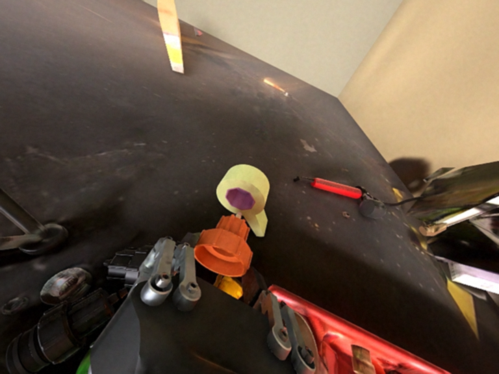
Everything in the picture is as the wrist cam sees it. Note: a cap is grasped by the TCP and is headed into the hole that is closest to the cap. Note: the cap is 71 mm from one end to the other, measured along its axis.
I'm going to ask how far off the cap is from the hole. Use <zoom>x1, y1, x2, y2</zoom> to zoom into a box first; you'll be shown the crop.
<zoom>190, 160, 310, 280</zoom>
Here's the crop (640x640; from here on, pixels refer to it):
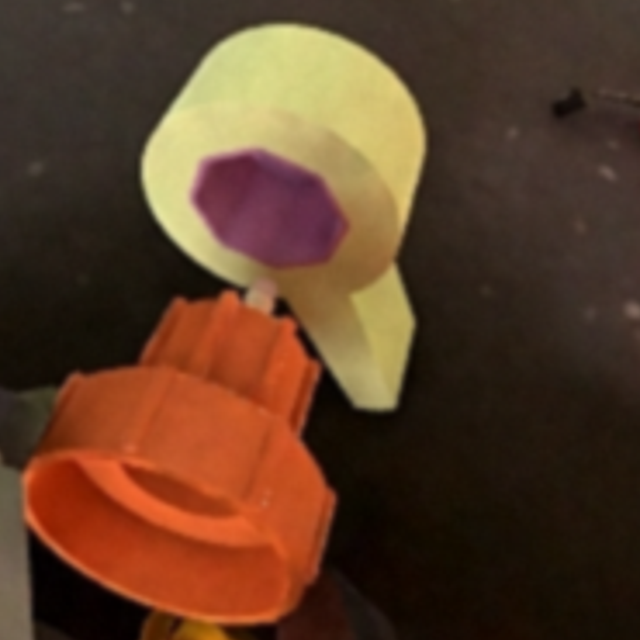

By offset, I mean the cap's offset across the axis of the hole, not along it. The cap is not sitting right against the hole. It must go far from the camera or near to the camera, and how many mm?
Near to the camera, by 5.9 mm.

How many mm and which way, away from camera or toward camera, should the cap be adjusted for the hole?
5.9 mm toward the camera.

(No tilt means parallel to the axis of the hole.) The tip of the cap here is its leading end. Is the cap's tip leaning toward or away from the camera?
It's leaning away from the camera.

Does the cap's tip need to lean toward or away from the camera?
It needs to lean toward the camera.
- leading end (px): (266, 285)
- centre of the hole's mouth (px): (266, 212)
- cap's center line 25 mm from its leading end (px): (234, 359)
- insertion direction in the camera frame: [0.27, -0.63, 0.73]
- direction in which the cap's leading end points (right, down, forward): [0.26, -0.57, 0.78]
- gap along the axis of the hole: 1.85 cm
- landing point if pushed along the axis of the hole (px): (287, 236)
